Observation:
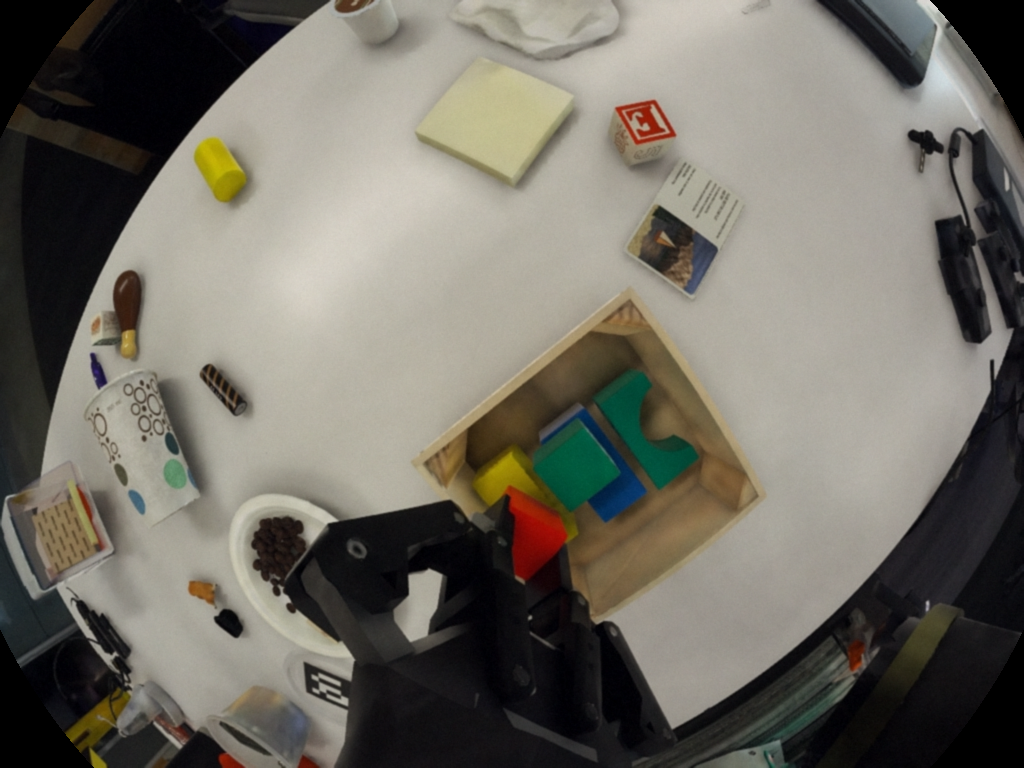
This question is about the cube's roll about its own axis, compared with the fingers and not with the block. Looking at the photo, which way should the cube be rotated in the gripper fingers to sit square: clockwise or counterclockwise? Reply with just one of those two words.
clockwise
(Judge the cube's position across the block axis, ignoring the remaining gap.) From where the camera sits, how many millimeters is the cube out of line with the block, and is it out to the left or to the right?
3.0 mm, to the left
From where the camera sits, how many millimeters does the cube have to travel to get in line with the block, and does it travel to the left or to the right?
3.0 mm, to the right
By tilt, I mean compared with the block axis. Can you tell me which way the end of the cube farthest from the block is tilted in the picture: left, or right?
Right
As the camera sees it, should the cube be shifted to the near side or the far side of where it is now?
the far side
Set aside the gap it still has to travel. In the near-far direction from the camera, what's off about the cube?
It's too near the camera.
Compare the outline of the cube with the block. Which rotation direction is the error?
Counterclockwise
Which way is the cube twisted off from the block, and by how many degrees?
Counterclockwise, 20°
